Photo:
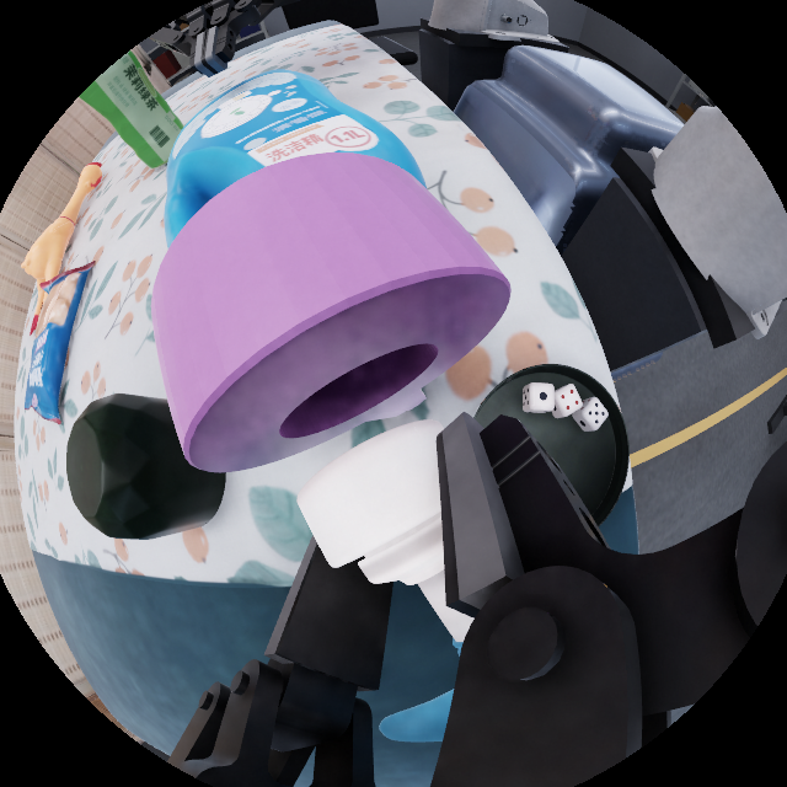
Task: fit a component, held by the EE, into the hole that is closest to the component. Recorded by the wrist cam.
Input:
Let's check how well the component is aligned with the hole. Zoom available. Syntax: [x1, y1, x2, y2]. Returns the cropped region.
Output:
[110, 280, 510, 680]
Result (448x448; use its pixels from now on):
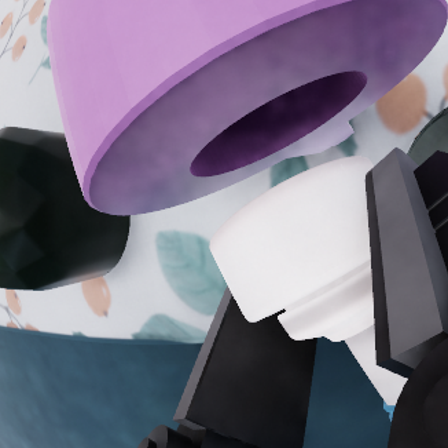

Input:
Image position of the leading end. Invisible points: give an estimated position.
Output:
(293, 210)

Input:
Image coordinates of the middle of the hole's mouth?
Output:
(281, 129)

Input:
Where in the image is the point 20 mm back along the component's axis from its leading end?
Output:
(347, 299)

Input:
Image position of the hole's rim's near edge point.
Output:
(272, 99)

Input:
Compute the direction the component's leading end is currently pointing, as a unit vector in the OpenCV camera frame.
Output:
[-0.50, -0.75, 0.42]

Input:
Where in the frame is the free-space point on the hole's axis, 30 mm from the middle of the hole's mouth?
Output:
(361, 268)

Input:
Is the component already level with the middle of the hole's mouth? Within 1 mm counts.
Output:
No

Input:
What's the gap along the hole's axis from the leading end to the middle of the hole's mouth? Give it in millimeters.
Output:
14 mm

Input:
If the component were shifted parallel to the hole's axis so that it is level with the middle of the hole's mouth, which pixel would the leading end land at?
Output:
(258, 147)

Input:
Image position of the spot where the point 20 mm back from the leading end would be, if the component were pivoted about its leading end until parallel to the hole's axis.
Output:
(343, 296)

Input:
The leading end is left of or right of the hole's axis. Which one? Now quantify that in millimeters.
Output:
6 mm left

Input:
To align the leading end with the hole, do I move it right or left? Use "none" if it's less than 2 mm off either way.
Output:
Right

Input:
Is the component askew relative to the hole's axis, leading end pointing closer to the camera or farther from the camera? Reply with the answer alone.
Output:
Farther

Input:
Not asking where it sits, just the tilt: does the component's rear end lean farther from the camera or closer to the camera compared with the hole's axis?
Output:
Closer

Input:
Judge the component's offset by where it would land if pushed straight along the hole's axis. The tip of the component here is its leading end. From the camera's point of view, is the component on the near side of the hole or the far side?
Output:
The far side.

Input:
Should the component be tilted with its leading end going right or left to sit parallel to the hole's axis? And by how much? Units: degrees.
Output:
1 degree right
